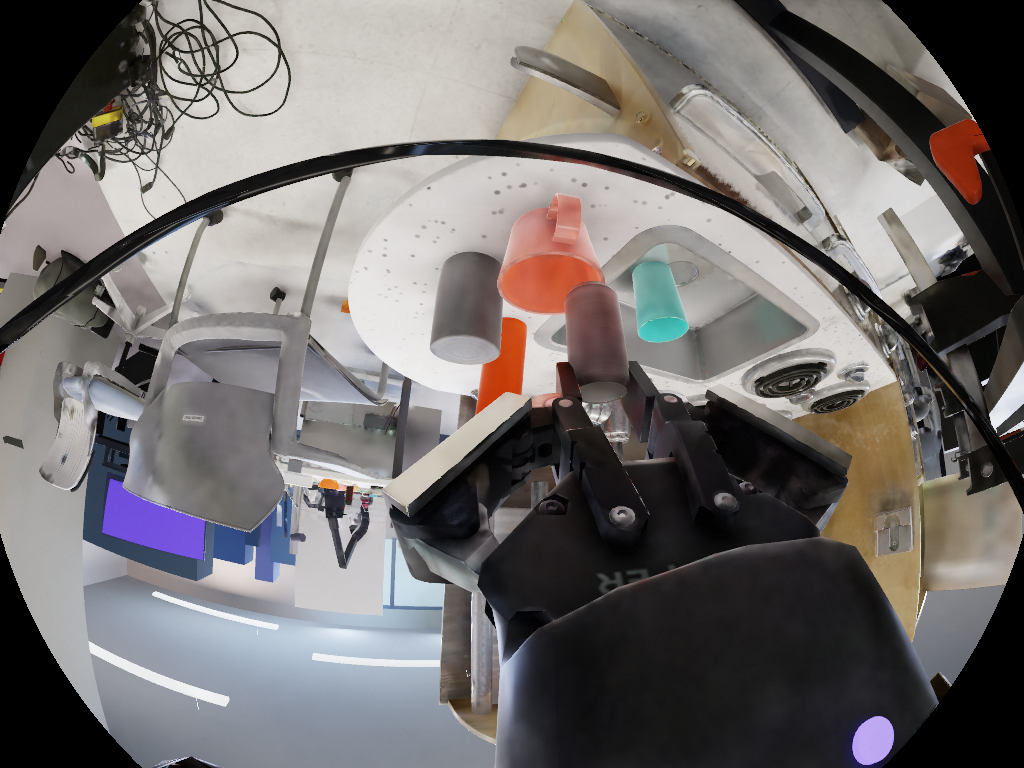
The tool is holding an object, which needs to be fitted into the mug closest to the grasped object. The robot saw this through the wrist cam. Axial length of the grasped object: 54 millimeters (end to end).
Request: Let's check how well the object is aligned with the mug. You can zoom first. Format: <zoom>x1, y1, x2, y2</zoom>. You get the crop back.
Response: <zoom>470, 150, 740, 420</zoom>
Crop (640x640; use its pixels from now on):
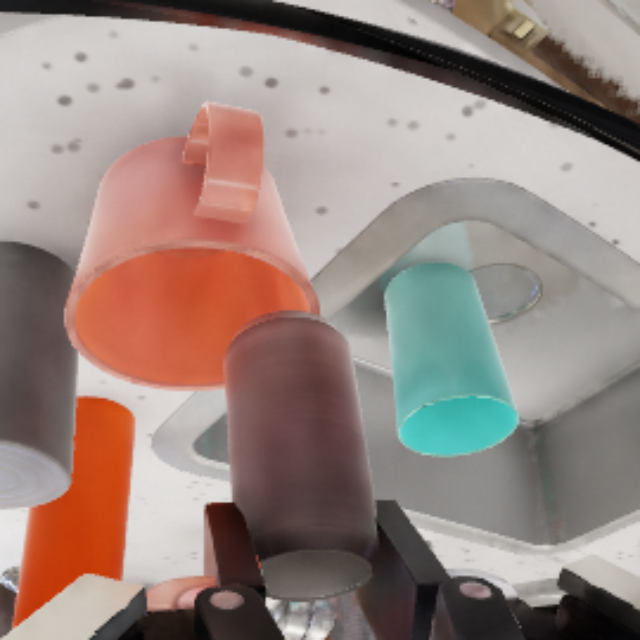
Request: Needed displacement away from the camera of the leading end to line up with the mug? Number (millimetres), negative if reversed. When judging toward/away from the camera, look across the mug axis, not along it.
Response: 5.9
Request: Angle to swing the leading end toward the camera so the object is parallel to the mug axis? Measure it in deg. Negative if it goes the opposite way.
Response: 5
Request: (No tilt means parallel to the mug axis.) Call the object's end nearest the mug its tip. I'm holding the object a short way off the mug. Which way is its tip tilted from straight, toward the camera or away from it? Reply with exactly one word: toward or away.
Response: away
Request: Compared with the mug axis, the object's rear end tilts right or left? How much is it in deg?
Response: right, 1°
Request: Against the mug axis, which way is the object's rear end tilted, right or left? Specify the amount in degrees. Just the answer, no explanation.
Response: right, 1°
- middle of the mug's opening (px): (192, 325)
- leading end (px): (286, 346)
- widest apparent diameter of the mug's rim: 235 px
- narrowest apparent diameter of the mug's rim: 138 px
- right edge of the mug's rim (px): (310, 320)
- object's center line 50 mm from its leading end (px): (307, 556)
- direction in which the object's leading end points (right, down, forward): [0.03, -0.90, 0.44]
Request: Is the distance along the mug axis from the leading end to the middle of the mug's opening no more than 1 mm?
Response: no
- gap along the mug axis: 11.1 mm
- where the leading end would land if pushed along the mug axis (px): (282, 305)
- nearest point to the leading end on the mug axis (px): (194, 366)
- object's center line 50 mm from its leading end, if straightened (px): (302, 566)
